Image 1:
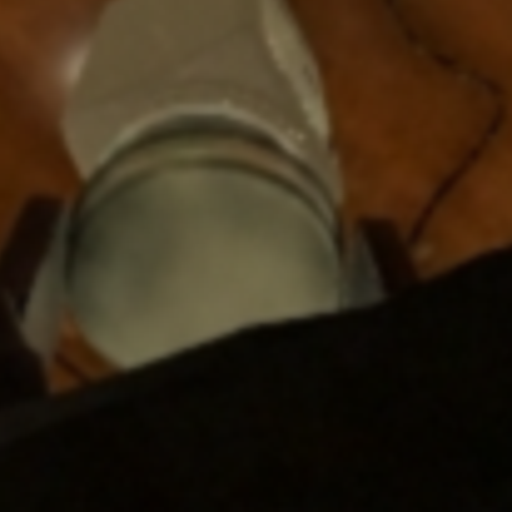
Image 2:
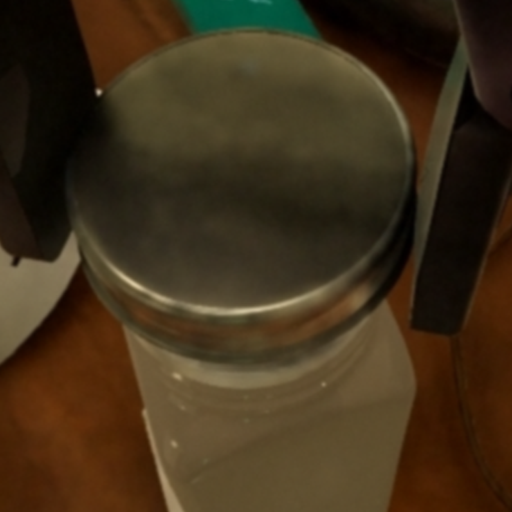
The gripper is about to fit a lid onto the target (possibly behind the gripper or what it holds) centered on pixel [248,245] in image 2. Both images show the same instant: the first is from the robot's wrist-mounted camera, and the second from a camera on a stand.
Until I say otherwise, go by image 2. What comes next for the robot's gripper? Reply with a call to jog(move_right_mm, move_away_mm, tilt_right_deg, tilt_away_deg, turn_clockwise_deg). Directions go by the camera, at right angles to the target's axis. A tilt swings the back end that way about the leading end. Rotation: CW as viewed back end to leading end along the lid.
jog(-0.5, 0.5, 2, 2, 0)

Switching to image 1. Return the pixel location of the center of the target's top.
(202, 219)

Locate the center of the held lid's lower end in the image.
(205, 250)

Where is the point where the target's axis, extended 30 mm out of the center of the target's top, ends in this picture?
(199, 311)

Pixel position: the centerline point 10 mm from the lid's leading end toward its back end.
(203, 283)

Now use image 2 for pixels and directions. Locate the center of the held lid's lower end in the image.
(247, 206)

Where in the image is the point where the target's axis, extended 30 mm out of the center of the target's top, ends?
(232, 105)

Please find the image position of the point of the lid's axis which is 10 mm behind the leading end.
(241, 163)

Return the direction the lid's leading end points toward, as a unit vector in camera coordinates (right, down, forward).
[0.02, 0.50, 0.86]

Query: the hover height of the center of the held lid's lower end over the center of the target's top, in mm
10.3 mm

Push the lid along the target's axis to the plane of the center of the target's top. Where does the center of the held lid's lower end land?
(252, 247)

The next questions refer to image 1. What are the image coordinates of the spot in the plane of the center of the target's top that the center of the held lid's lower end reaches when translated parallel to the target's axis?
(205, 221)

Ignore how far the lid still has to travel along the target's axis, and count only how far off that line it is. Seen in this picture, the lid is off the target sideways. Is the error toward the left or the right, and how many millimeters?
Toward the right, 0.7 mm
